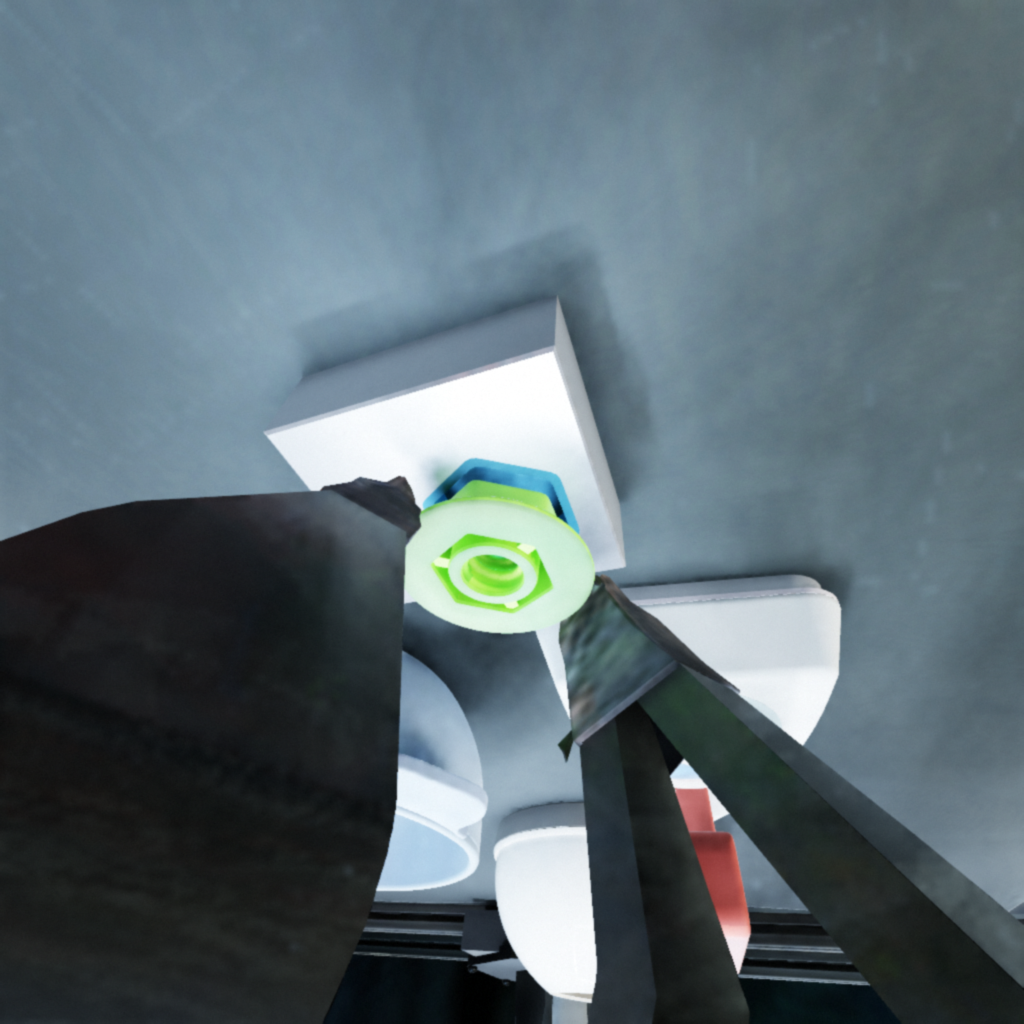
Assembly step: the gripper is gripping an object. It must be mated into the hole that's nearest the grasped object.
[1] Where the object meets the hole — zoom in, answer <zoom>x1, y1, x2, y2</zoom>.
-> <zoom>400, 400, 620, 620</zoom>
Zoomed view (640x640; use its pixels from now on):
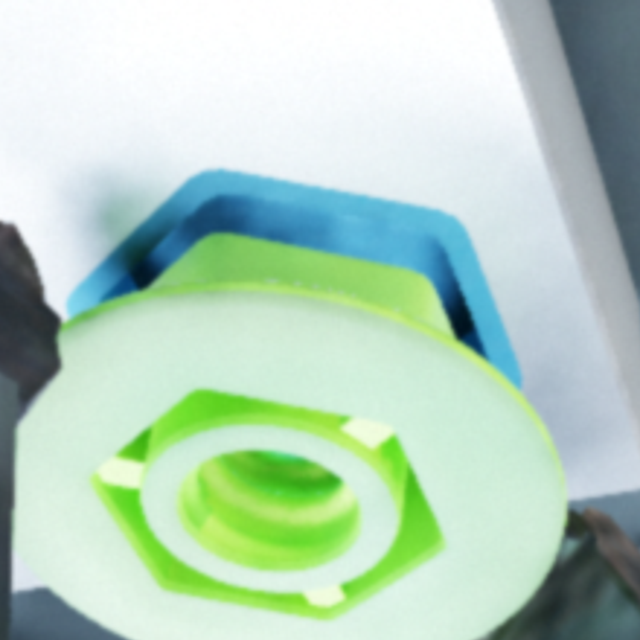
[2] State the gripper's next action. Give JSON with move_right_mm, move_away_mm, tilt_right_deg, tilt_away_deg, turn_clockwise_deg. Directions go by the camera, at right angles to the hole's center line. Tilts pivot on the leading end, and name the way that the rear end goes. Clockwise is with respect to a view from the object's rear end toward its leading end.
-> {"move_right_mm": 0.1, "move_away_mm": -0.3, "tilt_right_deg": 1, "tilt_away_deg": 0, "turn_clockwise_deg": 0}
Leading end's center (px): (290, 378)
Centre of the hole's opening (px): (295, 346)
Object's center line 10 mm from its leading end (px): (272, 489)
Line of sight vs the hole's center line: 45°
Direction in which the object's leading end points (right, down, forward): [0.10, -0.68, 0.73]
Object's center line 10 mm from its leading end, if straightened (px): (275, 491)
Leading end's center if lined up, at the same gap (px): (291, 375)
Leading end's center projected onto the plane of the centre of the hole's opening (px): (294, 348)
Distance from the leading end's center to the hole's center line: 0 mm
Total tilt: 1°
